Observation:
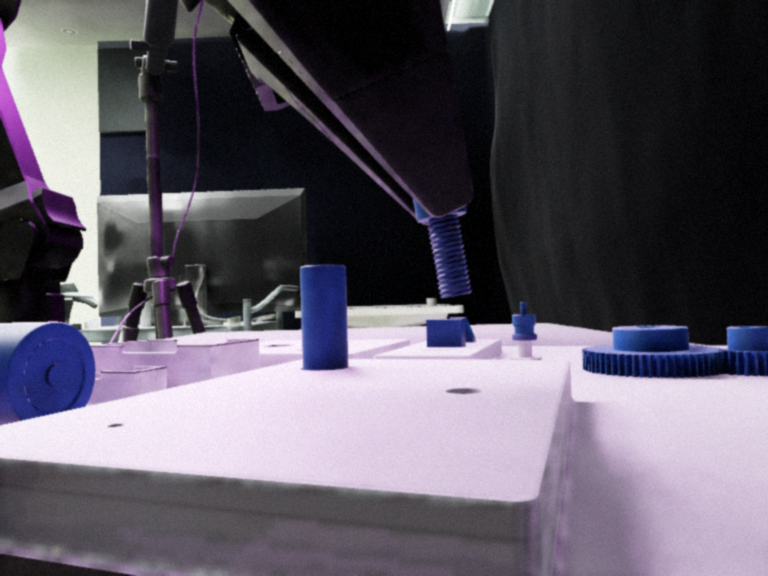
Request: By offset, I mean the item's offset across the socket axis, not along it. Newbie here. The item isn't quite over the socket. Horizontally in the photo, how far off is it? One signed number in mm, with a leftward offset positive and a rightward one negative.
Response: +1.2 mm
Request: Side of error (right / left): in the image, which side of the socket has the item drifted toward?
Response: Left
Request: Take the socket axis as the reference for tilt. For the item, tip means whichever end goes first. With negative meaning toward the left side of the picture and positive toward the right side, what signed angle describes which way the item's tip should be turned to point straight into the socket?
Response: -8°
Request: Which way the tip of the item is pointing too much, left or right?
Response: It points too much to the right.
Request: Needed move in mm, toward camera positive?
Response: 4.8 mm
